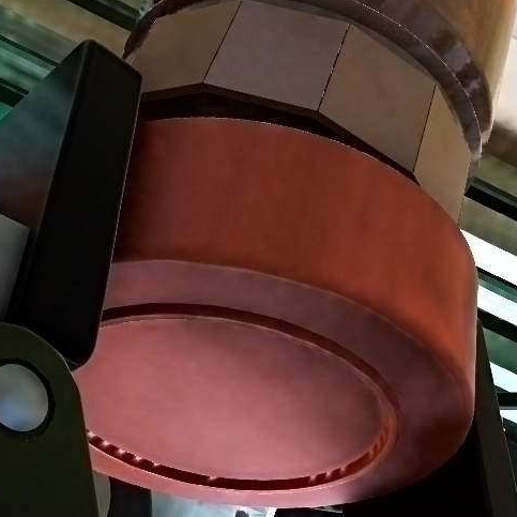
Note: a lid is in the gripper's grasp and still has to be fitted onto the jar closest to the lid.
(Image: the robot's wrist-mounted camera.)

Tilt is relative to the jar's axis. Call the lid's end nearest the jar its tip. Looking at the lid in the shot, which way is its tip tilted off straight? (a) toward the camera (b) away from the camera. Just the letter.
b
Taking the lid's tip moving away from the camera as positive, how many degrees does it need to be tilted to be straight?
-6°
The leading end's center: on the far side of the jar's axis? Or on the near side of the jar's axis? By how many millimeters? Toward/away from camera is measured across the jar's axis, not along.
Far side, 0.2 mm
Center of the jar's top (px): [257, 222]
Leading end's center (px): [243, 278]
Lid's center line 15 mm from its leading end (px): [222, 389]
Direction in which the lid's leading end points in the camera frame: [0.11, -0.71, 0.70]
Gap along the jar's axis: 8.2 mm
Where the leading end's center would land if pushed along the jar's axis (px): [262, 225]
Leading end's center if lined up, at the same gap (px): [237, 275]
